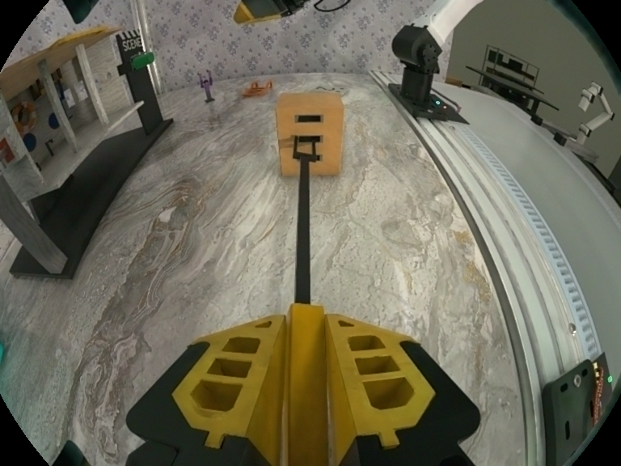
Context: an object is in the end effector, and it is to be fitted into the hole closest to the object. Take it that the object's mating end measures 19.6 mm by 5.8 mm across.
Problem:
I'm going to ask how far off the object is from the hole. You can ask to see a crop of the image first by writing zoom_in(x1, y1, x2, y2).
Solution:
zoom_in(250, 120, 350, 220)
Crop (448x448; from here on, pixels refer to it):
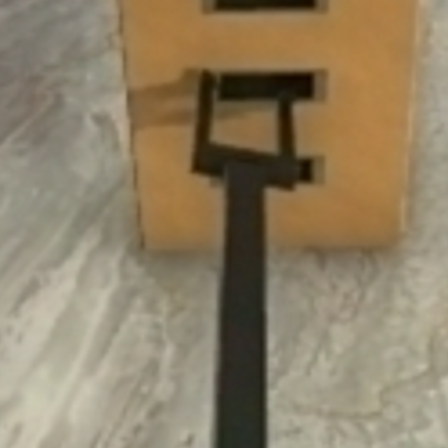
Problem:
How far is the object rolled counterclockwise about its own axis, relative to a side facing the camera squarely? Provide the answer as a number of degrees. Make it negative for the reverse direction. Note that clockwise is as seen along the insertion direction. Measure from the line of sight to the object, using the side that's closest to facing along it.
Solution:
-11
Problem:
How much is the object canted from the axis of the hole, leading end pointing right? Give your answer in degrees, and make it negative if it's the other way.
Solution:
0
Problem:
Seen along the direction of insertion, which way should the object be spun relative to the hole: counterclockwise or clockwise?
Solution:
It should be spun counterclockwise.
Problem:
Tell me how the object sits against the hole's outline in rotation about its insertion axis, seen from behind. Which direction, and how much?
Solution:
Clockwise, 13 degrees
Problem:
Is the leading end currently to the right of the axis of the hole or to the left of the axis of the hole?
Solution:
left
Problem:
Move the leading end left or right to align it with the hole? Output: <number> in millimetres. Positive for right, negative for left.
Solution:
4
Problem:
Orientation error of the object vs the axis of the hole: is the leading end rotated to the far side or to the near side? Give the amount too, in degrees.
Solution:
far side, 1 deg
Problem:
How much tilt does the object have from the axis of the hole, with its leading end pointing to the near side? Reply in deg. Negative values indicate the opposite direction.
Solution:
-1
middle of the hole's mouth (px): (265, 86)
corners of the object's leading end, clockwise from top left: (202, 67), (296, 85), (289, 109), (197, 91)
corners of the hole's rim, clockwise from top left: (216, 73), (315, 72), (315, 100), (217, 101)
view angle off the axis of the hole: 27 deg
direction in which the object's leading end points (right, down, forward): [-0.01, -0.75, 0.66]
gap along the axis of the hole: 0 mm
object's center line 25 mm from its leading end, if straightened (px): (245, 147)
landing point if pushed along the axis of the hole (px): (246, 87)
